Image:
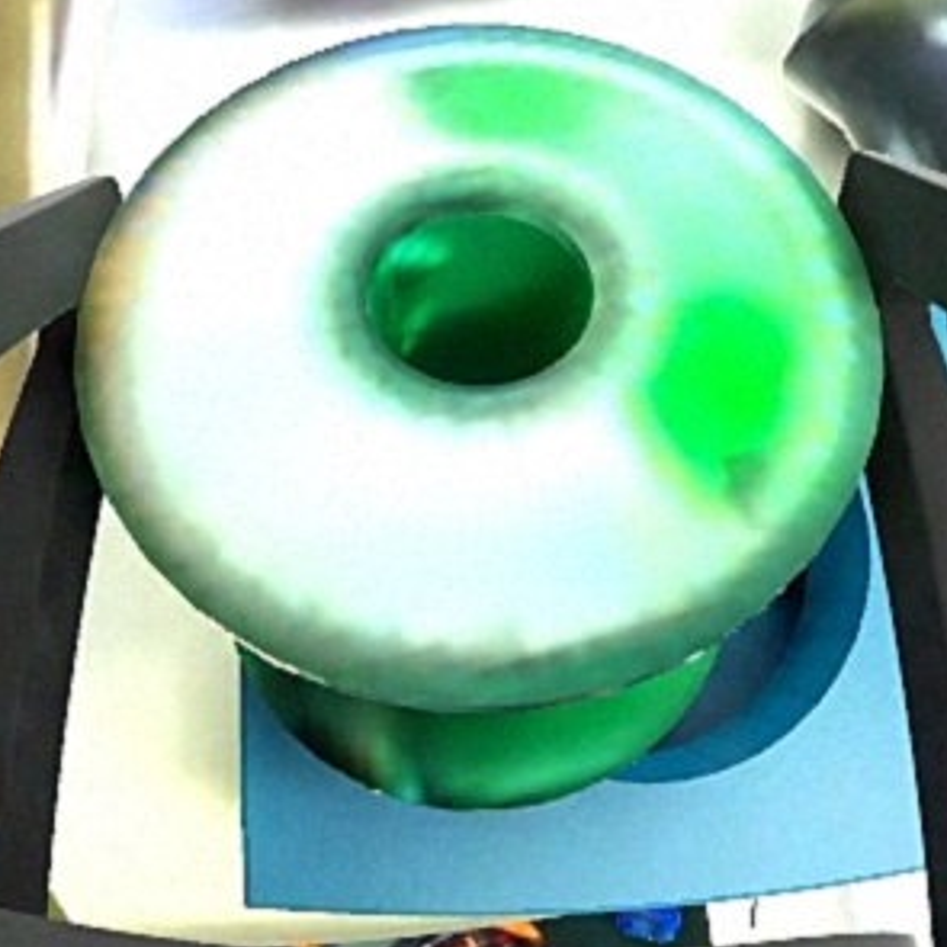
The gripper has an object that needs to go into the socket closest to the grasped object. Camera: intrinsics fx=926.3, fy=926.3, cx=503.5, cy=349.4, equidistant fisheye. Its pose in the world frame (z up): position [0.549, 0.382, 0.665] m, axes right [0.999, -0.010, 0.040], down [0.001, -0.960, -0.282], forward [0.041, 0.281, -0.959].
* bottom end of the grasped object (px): [477, 556]
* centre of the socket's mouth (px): [659, 554]
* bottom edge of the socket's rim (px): [661, 783]
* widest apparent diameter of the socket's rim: 451 px
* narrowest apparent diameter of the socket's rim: 443 px
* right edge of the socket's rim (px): [871, 546]
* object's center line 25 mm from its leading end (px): [477, 493]
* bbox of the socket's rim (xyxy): [426, 333, 871, 784]
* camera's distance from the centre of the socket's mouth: 16.3 cm
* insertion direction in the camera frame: [-0.04, 0.28, 0.96]
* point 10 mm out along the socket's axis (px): [671, 550]
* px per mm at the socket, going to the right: 5.6
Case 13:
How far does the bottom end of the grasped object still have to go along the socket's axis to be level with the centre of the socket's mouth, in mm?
Can't tell exactly when looking along the axis: roughly 0 to 16 mm. A side view would settle it.
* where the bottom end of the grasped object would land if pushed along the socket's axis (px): [476, 561]
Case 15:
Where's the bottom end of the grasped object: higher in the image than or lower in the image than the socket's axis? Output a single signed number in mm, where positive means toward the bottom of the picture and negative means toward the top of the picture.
0.9
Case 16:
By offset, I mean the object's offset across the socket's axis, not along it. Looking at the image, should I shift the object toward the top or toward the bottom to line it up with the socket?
Shift it toward the top of the image.
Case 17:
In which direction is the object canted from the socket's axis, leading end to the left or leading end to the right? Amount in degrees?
right, 0.6°
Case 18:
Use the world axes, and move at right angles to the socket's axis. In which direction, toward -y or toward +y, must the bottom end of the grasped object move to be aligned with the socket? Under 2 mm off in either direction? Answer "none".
none
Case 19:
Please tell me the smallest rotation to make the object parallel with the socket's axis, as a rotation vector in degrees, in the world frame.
[16, 0, 0]
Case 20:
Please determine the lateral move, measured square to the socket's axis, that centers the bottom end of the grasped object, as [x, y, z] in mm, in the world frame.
[31.7, 0.6, 0.0]
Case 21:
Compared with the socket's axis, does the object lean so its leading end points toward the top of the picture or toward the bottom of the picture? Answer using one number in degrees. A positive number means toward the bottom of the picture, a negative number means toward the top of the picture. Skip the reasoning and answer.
16.1
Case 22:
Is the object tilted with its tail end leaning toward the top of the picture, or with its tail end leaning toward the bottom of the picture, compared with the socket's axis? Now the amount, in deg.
up, 16.1°
